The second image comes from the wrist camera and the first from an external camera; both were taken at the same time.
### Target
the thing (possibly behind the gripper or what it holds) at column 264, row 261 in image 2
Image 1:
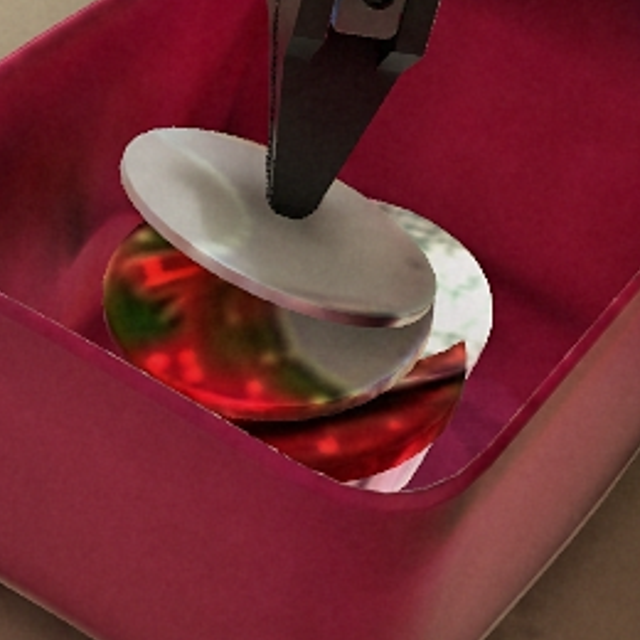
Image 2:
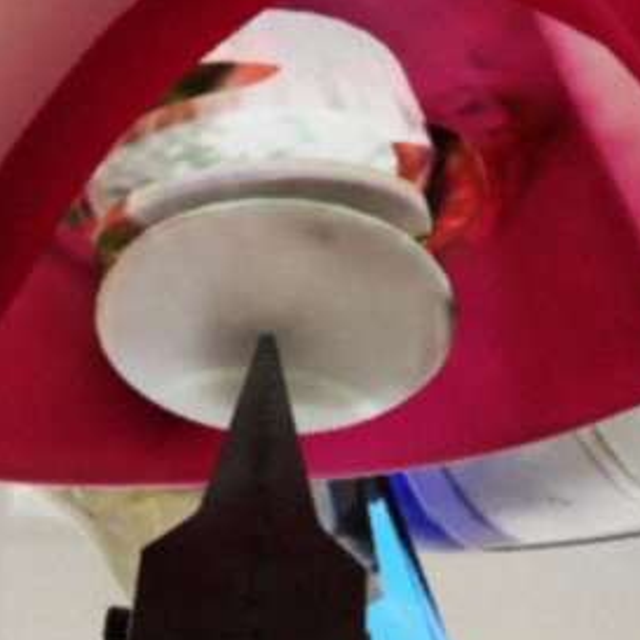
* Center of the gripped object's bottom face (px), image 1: (277, 229)
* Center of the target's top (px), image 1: (268, 286)
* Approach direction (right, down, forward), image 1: [-0.04, 0.82, 0.57]
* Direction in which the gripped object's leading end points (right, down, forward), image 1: [-0.41, 0.86, 0.31]
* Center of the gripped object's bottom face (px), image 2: (275, 334)
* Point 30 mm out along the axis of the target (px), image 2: (283, 452)
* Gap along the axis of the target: 12.2 mm
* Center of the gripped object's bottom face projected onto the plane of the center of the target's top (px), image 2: (267, 259)
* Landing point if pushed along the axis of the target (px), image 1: (273, 288)
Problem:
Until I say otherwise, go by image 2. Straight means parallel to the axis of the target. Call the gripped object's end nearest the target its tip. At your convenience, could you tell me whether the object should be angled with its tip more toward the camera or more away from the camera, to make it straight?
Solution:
Toward
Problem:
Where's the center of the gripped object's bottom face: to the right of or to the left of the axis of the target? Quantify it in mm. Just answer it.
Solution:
0.5 mm right
